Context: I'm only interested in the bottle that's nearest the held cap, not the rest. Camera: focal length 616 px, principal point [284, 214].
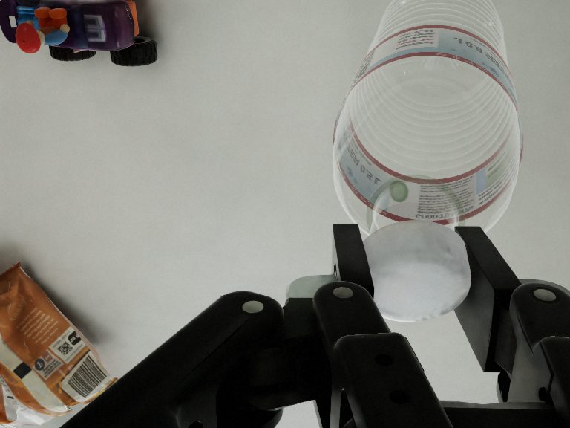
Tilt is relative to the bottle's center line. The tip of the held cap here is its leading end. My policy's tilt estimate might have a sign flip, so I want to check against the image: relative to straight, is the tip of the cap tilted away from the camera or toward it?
The tip is tilted toward the camera.
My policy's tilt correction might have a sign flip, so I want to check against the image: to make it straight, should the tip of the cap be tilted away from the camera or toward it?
The tip should be tilted away from the camera.
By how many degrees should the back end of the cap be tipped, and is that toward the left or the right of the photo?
14°, toward the left.
